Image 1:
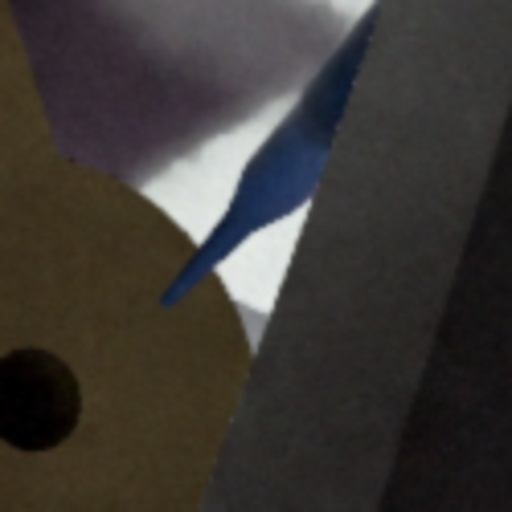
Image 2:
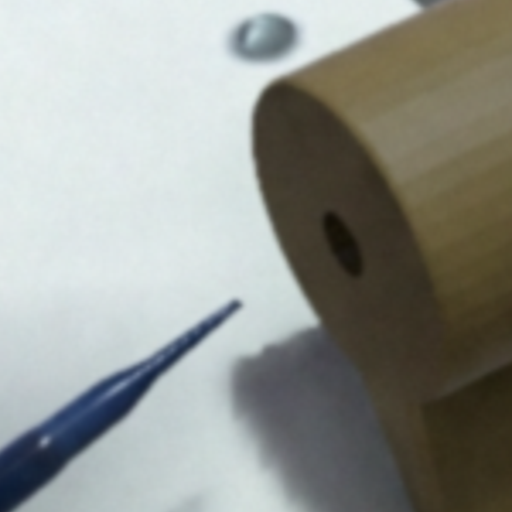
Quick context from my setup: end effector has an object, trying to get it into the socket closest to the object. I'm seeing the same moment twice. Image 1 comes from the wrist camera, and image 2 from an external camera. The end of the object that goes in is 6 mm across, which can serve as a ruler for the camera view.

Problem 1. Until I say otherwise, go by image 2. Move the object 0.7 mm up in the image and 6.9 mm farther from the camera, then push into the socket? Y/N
No. That move goes the wrong way. Swing the object's tail end 11.3° up in the image and 6.8° closer to the camera, pivoting on its leading end. Shift the object 0.7 mm up in the image and 6.9 mm closer to the camera. Then slide it straight in.
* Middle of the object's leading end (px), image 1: (166, 302)
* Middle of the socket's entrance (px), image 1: (32, 399)
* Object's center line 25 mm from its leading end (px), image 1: (330, 122)
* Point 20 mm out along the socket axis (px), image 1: (163, 330)
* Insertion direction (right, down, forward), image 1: [-0.60, 0.39, 0.70]
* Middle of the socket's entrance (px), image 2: (342, 244)
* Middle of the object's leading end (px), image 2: (239, 302)
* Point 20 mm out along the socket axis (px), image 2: (177, 325)
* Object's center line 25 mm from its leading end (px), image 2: (55, 443)
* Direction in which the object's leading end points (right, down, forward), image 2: [0.79, -0.61, 0.05]
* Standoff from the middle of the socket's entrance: 10.8 mm
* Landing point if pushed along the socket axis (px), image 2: (325, 260)
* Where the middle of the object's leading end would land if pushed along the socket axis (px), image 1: (97, 339)
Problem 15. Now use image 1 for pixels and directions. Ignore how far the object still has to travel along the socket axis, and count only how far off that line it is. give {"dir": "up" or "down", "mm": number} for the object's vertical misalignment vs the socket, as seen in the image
{"dir": "up", "mm": 1.6}
